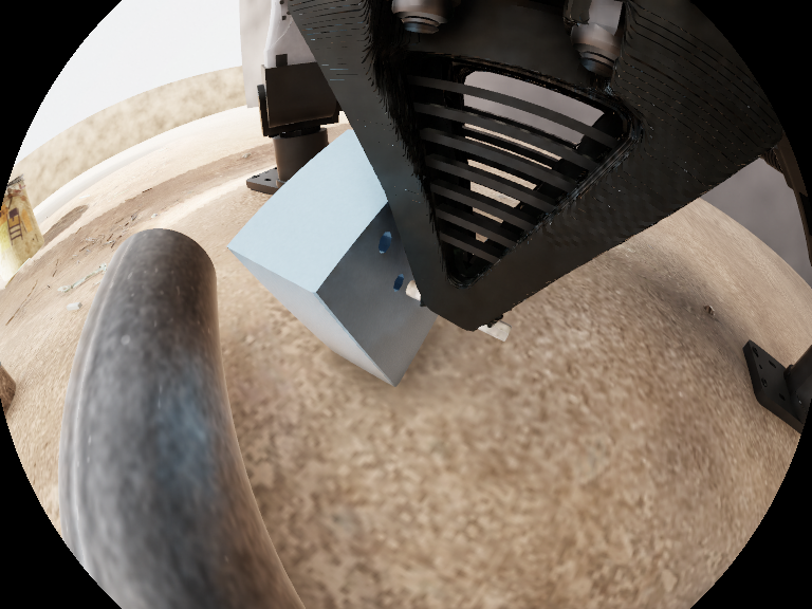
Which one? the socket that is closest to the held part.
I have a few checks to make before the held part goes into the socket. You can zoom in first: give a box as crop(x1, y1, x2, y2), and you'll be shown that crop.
crop(340, 230, 450, 340)
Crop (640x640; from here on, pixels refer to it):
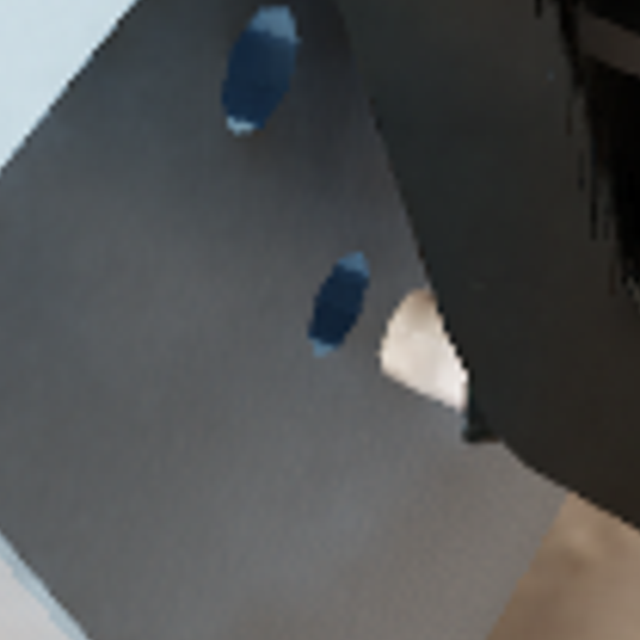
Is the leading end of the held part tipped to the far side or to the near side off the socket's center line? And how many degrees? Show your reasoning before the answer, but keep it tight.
If it were straight, the held part would be seen about 68° from end-on
It's seen about 71° from end-on
Its tail end leans 71 - 68 = 3° to the far side, so its leading end points to the near side
Final answer: Near side, 3°
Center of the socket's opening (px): [339, 304]
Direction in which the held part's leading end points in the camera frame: [-0.86, -0.42, 0.30]
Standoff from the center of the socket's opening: 3.3 mm
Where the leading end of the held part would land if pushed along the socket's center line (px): [342, 304]
